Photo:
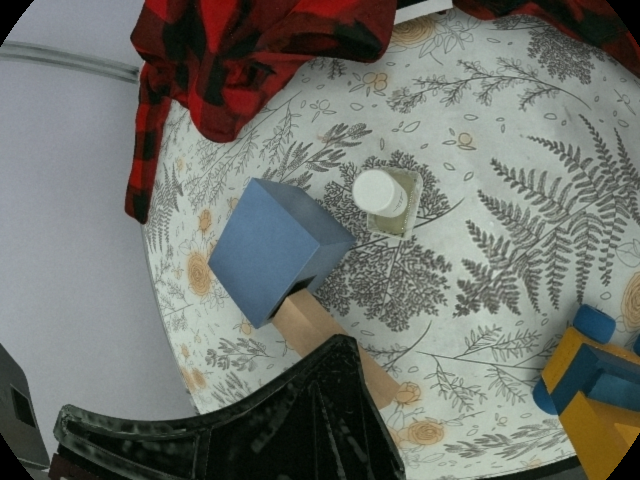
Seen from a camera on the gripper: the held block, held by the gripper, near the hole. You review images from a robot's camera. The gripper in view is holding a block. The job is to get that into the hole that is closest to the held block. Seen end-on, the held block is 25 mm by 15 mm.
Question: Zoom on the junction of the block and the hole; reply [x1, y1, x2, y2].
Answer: [200, 220, 420, 440]
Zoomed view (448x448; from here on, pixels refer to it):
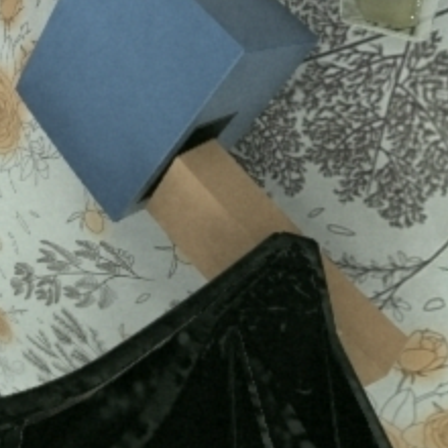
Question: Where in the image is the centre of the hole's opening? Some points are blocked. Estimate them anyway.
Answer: (187,158)
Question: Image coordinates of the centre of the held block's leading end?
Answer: (178,173)
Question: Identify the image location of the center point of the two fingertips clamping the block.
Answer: (235,257)
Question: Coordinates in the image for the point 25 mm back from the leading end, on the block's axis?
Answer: (239,241)
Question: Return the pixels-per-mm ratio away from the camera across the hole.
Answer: 0.9
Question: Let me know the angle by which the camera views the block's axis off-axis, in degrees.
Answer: 75.2°
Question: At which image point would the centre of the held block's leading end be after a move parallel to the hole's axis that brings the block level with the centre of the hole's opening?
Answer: (173,168)
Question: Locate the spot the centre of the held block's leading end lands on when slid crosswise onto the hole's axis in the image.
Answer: (192,163)
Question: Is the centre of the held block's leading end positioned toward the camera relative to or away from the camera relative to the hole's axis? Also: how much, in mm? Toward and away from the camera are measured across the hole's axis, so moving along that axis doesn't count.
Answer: Can't tell exactly from this view: somewhere between 4.0 mm toward and 6.0 mm away. I'd look again from closer, or from another side.
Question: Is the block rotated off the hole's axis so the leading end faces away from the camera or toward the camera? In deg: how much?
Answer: Away, 1.2°
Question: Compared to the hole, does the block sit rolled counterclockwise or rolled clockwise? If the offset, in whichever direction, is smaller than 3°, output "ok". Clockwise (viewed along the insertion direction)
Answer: Counterclockwise
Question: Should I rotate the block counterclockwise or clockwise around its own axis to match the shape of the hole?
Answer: Clockwise
